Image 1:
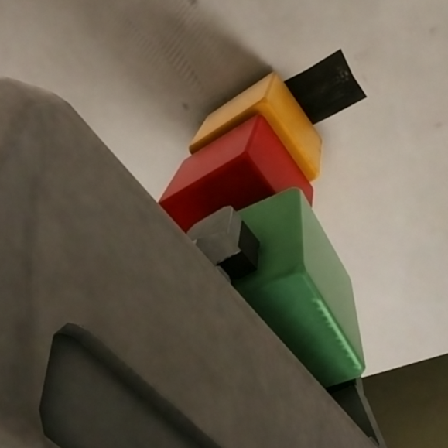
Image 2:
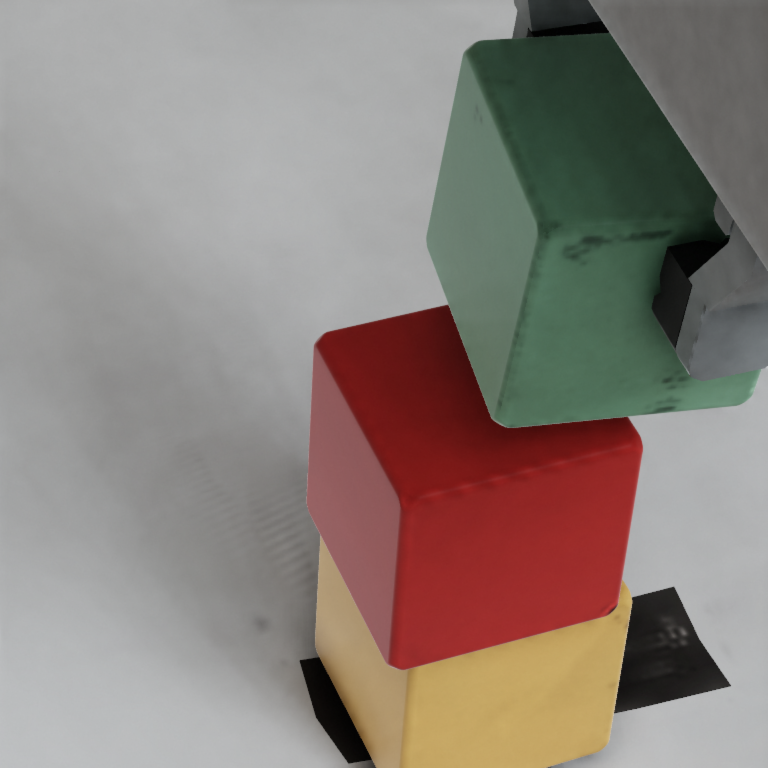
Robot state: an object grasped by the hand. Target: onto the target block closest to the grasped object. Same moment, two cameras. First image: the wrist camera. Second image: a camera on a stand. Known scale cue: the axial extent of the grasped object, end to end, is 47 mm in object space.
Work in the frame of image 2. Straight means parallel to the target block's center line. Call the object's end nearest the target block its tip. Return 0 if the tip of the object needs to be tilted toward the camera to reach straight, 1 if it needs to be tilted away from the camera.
0

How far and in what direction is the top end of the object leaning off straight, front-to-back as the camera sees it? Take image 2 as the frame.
2° toward the camera

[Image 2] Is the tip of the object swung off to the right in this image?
No.

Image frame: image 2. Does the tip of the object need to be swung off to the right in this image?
Yes.

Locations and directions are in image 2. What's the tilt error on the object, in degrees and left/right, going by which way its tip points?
5° left

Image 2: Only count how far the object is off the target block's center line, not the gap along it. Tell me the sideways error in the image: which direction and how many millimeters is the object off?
Right, 18 mm

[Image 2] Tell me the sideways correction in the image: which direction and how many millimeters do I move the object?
Left, 18 mm

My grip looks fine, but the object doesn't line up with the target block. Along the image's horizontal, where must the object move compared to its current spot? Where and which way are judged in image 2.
To the left of it.

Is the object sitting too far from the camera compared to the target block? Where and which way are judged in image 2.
No

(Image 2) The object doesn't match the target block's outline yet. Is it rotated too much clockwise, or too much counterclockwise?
It's rotated too much clockwise.

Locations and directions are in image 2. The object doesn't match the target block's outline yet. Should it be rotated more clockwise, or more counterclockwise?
It should be rotated more counterclockwise.

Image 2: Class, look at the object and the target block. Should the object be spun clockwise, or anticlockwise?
anticlockwise

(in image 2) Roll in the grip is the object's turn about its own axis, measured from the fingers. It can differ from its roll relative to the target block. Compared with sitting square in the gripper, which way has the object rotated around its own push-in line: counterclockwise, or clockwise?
It has rotated clockwise, by 7 degrees.

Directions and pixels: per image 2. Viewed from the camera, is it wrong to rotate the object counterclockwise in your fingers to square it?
No
